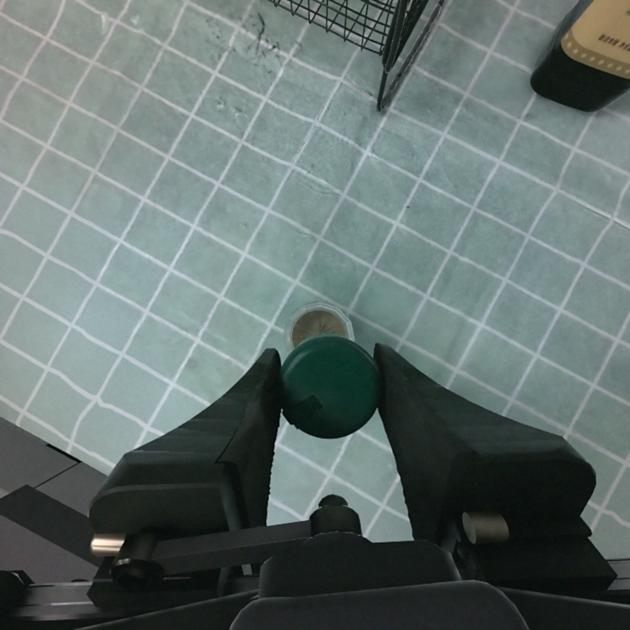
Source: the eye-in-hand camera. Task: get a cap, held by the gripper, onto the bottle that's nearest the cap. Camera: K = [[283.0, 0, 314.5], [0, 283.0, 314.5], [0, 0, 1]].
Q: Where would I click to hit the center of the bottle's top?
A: [318, 337]
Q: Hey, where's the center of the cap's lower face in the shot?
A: [326, 371]
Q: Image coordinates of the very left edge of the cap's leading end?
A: [287, 371]
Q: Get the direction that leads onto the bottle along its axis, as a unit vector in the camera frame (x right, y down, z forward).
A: [0.03, 0.03, 1.00]
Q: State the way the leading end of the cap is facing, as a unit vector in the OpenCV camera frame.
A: [0.02, -0.11, 0.99]
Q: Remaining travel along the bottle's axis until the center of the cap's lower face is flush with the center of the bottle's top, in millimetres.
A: Hard to tell when looking along the axis: roughly 0 to 9 mm. A look from the side would help.
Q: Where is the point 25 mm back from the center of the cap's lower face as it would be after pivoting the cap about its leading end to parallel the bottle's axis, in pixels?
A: [327, 383]
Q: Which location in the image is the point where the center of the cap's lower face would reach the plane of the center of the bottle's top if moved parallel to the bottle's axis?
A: [326, 370]
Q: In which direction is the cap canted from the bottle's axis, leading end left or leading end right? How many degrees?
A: 0°
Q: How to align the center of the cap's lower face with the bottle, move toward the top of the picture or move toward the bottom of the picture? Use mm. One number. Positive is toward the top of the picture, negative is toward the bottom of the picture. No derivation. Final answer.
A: 14
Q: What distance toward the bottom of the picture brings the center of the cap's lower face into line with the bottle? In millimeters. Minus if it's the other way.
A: -14
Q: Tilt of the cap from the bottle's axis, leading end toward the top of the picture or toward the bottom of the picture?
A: Up
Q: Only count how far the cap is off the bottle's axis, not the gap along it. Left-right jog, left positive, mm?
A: 4 mm
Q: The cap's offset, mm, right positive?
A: 4 mm
